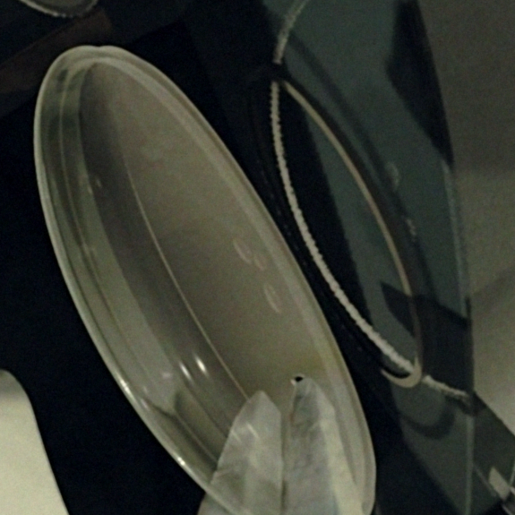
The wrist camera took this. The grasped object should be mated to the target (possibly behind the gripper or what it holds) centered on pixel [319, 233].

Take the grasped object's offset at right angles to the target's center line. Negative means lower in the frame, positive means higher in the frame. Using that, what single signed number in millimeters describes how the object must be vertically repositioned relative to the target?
+2.0 mm
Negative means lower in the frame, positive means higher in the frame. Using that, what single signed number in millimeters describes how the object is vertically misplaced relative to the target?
-2.0 mm
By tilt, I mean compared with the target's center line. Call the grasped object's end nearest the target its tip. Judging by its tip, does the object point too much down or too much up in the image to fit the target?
up
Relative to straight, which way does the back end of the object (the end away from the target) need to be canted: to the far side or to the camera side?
Camera side
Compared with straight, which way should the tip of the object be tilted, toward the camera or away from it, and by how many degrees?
Away from the camera, 14°
